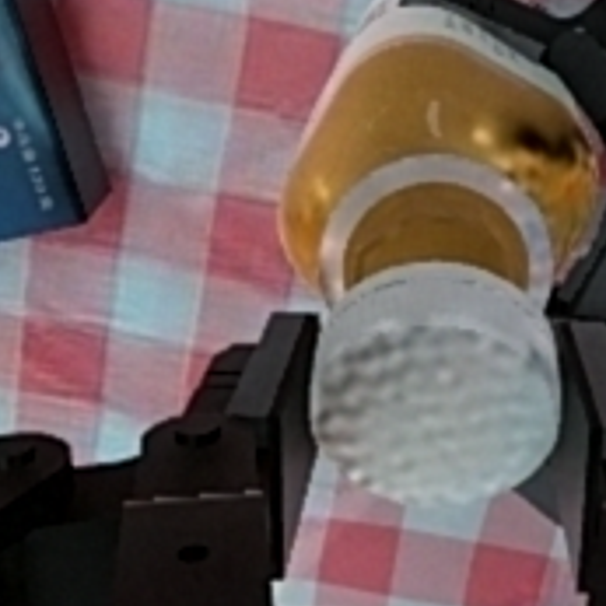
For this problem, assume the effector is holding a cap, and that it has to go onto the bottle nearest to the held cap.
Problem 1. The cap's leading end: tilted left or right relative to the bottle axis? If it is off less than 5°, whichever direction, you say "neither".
neither

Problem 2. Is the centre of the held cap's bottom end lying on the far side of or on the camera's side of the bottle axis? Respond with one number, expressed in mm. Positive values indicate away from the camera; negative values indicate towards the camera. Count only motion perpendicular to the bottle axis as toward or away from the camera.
0.3

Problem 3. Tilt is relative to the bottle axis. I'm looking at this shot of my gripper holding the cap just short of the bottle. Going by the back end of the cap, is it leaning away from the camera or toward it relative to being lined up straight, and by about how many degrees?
Away from the camera, 12°

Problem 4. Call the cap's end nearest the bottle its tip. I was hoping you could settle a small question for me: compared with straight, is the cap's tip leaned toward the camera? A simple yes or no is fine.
Yes

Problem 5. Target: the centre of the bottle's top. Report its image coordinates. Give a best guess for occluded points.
(435, 294)

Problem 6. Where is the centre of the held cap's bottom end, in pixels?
(436, 361)

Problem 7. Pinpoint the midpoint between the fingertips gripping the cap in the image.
(435, 394)

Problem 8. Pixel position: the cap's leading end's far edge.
(435, 450)

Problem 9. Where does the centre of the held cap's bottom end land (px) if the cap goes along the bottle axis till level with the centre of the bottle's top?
(436, 295)
